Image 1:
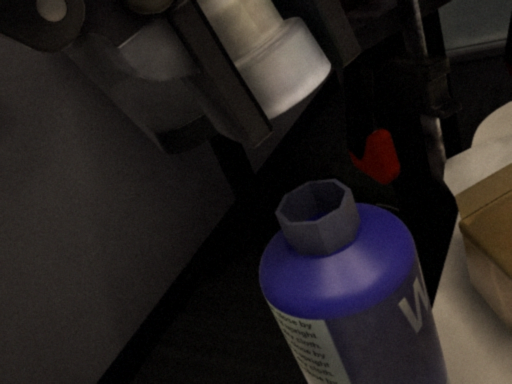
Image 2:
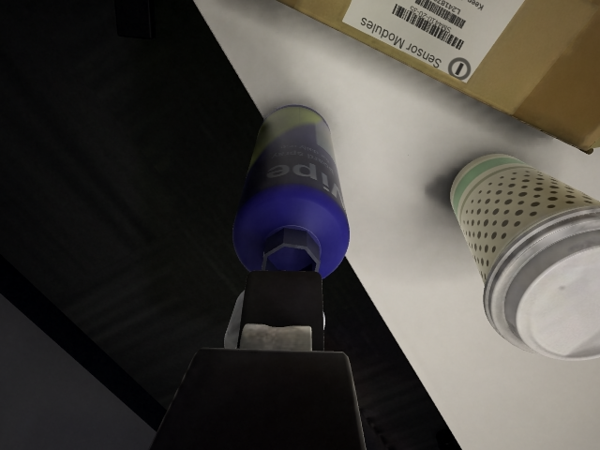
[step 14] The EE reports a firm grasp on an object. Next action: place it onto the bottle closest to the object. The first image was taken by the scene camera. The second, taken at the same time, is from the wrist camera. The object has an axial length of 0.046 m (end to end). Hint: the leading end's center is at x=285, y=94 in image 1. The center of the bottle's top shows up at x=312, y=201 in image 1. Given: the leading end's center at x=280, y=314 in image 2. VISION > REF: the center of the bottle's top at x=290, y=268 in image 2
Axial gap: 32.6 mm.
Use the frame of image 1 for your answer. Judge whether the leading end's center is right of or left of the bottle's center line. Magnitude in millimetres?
right, 3.1 mm
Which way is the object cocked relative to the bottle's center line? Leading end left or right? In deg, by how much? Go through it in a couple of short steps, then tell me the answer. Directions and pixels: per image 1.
Leading end at x=285, y=94
20 mm back along its center line: x=243, y=31
If it were straight, that would be at x=260, y=23
The difference has a component of 17.9 px left
At about 3.92 px/mm, that's 17.9 / 3.92 = 4.6 mm
Its rear end leans asin(4.6 / 20) = 13° that way, so its leading end points right
Final answer: right, 13°
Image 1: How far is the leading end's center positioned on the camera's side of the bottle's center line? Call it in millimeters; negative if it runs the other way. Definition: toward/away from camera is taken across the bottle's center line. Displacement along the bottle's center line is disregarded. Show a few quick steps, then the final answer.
Image 1: leading end at x=285, y=94, bottle at x=312, y=201
Image 2: leading end at x=280, y=314, bottle at x=290, y=268
Let g be the gap along the axis, d the offset away from image 1's camera, and s the offset to the right in image 1
s ≈ 3.1 mm
In image 1 it looks 30.0 mm out along the axis: 0.84 g + 0.54 d - 0.01 s = 30.0
In image 2 it looks -2.8 mm across the axis (right is positive): -0.9 d + 0.44 s = -2.8
Solving: g = 32.8 mm, d = 4.6 mm
Final answer: -4.6
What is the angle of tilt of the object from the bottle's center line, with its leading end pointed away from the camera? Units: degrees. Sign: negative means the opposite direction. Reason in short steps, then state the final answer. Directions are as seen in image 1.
If it were straight, the object would be seen about 70° from end-on
It's seen about 75° from end-on
Its rear end leans 75 - 70 = 5° farther from the camera, so its leading end points closer to the camera
Final answer: -5
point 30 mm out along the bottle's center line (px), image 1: x=279, y=112
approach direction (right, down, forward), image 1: [0.35, 0.80, 0.49]
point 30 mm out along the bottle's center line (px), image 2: x=288, y=320
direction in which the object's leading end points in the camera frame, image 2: [0.18, -0.61, 0.77]
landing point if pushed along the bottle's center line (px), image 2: x=283, y=257
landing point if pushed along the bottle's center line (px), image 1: x=319, y=189
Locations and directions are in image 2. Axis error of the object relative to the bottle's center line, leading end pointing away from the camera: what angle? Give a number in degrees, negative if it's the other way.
-10
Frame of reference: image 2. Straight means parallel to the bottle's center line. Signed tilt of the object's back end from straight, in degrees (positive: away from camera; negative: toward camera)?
+10°
